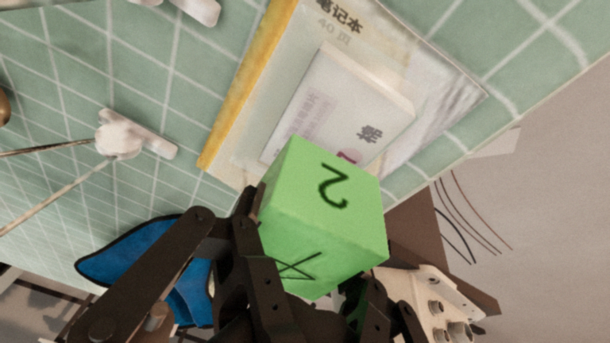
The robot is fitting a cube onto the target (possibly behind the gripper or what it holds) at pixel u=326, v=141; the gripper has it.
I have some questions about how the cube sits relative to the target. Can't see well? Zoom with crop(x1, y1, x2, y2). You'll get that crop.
crop(160, 3, 500, 343)
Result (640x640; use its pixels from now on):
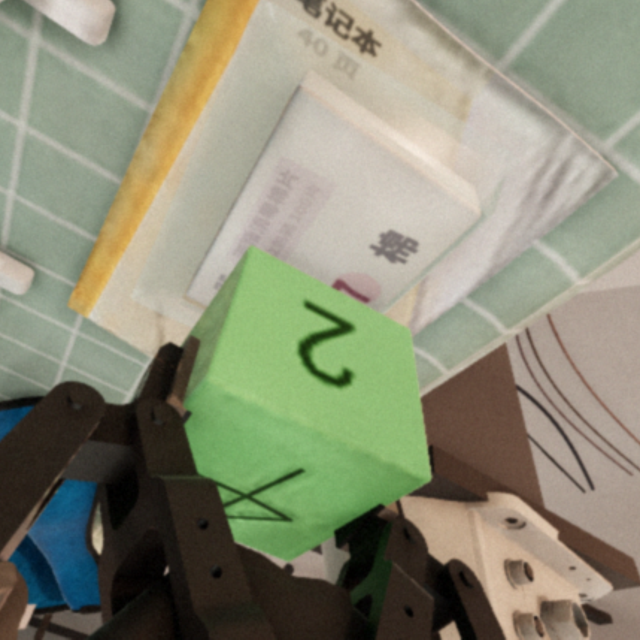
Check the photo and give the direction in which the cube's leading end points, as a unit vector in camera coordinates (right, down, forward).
[0.13, -0.63, 0.77]
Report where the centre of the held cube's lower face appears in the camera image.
(282, 345)
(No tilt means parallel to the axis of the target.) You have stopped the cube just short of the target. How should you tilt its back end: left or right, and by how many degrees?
Left, 2°
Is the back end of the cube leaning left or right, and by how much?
Right, 2°
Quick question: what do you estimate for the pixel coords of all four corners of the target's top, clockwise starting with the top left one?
(294, 67), (505, 205), (323, 374), (172, 299)
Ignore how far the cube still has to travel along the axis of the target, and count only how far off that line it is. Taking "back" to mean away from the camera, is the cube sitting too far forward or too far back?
too far back
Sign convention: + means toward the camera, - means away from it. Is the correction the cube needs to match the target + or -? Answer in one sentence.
The correction is +.
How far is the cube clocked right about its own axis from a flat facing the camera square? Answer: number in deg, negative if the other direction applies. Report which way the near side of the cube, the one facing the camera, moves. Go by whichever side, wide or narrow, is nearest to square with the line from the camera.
25
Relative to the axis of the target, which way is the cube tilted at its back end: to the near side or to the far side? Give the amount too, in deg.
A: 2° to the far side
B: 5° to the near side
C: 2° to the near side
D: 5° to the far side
B
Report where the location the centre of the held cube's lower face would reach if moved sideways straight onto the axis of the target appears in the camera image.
(305, 294)
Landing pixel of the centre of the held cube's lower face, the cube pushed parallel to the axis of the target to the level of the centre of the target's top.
(290, 311)
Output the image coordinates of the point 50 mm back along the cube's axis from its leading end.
(263, 451)
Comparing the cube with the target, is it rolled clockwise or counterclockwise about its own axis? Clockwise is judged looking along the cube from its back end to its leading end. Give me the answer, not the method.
Clockwise
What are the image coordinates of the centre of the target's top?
(312, 259)
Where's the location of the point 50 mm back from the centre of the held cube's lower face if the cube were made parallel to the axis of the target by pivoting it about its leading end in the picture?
(256, 457)
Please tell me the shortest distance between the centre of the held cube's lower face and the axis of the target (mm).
29.6 mm
